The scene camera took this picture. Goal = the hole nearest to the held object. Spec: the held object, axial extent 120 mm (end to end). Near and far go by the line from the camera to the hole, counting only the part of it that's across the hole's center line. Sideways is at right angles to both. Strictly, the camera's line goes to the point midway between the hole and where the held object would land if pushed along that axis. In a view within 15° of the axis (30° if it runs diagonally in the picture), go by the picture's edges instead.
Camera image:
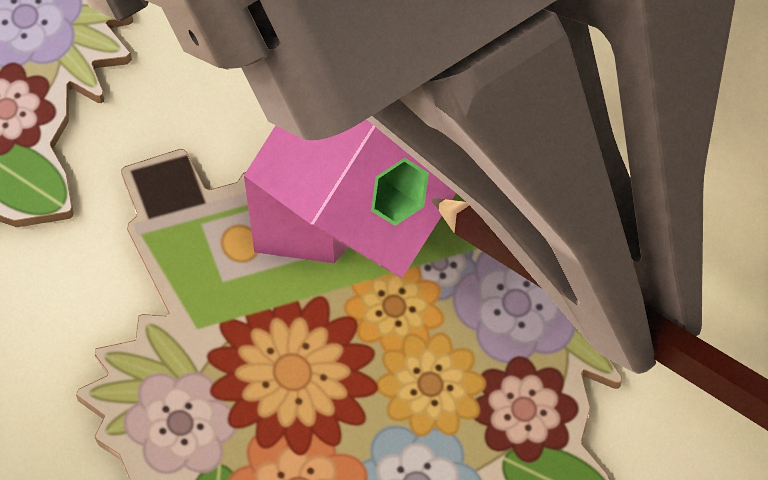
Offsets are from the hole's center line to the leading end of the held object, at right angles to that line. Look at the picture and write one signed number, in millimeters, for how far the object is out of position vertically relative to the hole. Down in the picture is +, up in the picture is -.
-2.2 mm
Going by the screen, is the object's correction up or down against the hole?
The correction is down on the screen.
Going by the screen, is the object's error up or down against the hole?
The error is up on the screen.
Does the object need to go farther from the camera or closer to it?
Closer to the camera, by 4.0 mm.
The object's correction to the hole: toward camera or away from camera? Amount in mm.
Toward camera, 4.0 mm.
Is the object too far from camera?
Yes
